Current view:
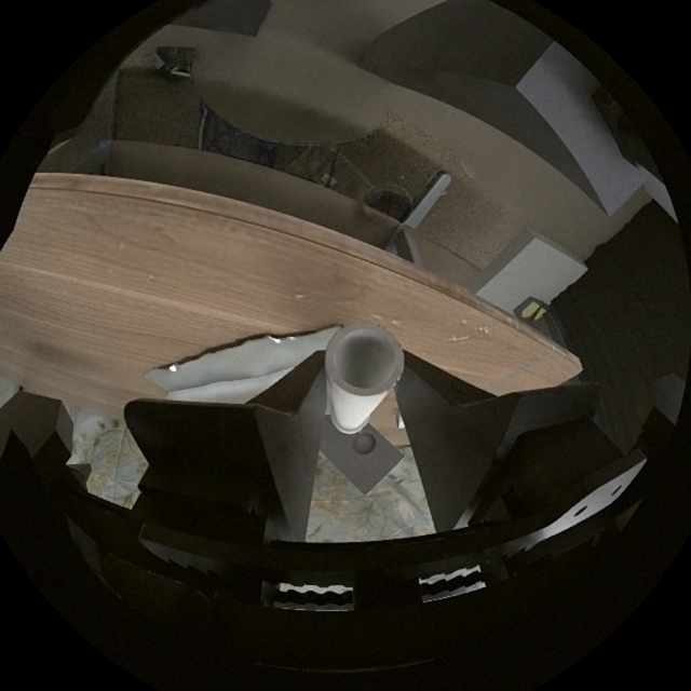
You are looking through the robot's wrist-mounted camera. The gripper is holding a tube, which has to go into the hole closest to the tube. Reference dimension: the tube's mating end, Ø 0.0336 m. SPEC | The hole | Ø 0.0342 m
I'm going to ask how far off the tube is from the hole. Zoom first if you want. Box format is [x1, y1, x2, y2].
[290, 310, 450, 470]
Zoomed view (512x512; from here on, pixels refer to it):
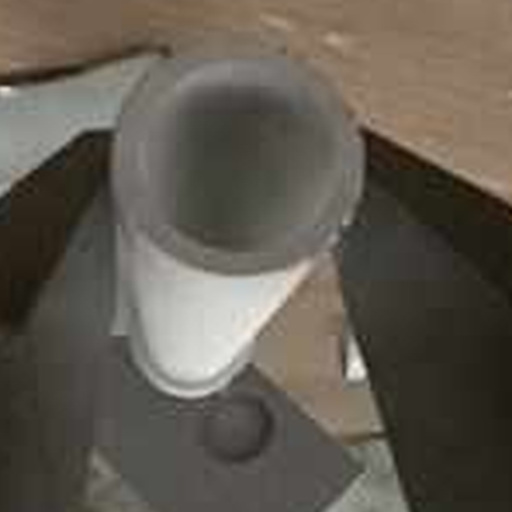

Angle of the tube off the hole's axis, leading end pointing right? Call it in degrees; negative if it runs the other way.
-6

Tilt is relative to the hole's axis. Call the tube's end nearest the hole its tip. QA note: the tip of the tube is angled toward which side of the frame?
Left

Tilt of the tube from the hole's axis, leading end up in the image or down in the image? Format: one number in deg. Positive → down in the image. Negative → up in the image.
-10

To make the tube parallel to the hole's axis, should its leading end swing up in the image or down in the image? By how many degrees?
10° down

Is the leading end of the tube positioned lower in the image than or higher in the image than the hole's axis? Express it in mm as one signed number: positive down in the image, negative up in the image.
-3.8

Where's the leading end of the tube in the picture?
(189, 341)

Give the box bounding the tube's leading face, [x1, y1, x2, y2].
[134, 287, 245, 396]

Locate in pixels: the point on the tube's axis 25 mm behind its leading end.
(192, 332)

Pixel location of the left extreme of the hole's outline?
(195, 426)

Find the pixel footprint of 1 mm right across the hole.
2.3

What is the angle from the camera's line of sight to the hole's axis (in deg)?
11

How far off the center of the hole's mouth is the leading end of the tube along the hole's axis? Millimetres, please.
Hard to tell when looking along the axis: probably 94 to 133 mm. A look from the side would settle it.

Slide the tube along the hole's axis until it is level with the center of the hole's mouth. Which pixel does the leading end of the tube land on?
(214, 417)
